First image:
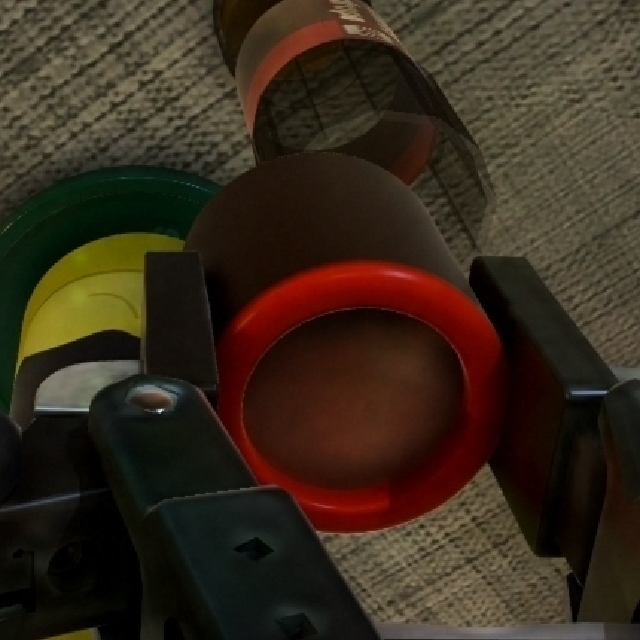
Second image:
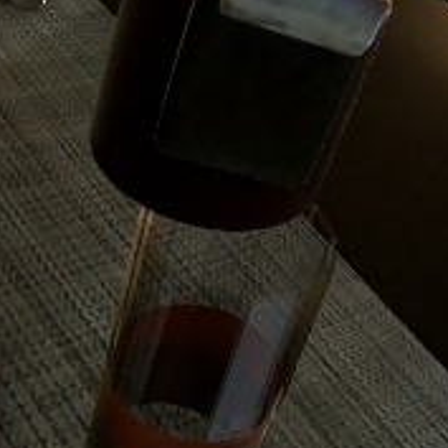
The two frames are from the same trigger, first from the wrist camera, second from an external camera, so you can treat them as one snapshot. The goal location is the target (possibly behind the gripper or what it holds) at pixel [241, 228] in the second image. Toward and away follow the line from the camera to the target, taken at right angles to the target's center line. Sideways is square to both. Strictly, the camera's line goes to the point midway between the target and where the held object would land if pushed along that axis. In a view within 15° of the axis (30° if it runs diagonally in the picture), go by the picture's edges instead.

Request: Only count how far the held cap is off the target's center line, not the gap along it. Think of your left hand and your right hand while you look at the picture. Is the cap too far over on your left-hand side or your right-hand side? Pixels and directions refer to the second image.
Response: It's too far over on the left-hand side.
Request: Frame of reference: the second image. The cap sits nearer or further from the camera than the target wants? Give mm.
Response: Further, 10.1 mm.
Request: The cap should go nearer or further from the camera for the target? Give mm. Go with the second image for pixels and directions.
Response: Nearer, 10.1 mm.
